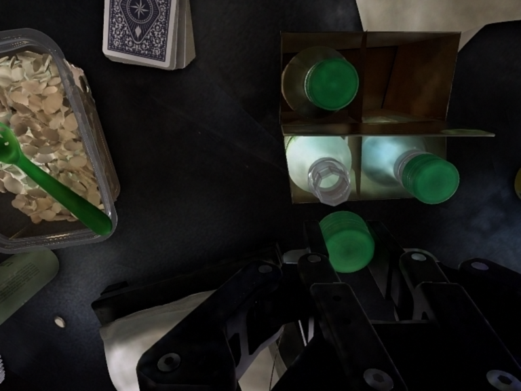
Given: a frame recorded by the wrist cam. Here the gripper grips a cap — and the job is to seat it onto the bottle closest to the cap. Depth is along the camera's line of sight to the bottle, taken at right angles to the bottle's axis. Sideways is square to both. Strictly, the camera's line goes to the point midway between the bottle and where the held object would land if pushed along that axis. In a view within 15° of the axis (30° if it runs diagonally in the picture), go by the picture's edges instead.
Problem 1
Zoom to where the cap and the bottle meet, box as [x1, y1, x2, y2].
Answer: [260, 150, 410, 300]
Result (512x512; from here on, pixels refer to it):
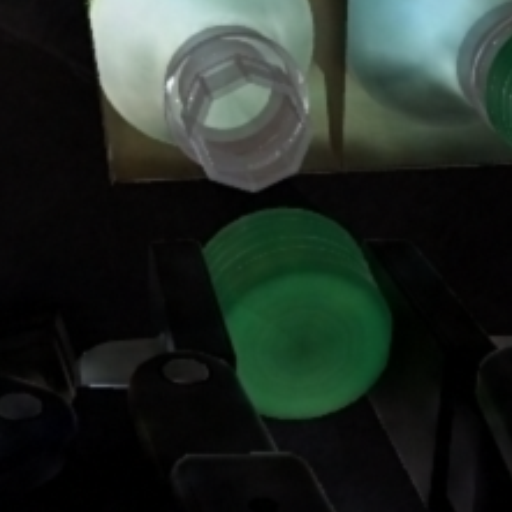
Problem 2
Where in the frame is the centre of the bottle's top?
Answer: (252, 134)
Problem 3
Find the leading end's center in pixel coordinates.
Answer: (275, 279)
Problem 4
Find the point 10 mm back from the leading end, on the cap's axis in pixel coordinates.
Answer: (289, 315)
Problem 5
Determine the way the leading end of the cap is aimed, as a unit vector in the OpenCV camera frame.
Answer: [0.03, -0.40, 0.92]
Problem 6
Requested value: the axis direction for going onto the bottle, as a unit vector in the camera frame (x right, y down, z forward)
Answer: [0.04, -0.32, 0.95]
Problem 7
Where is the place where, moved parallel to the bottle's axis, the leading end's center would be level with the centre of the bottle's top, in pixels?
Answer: (248, 218)
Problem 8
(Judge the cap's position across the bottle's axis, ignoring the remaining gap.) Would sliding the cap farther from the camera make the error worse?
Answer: Yes
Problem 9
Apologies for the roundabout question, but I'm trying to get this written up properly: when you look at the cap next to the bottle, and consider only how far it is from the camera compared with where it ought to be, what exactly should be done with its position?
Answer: Move it closer to the camera
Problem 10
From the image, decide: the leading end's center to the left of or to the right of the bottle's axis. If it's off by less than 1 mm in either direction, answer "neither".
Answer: Left
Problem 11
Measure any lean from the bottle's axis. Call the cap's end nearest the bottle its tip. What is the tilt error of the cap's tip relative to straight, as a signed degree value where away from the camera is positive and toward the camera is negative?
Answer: -5°
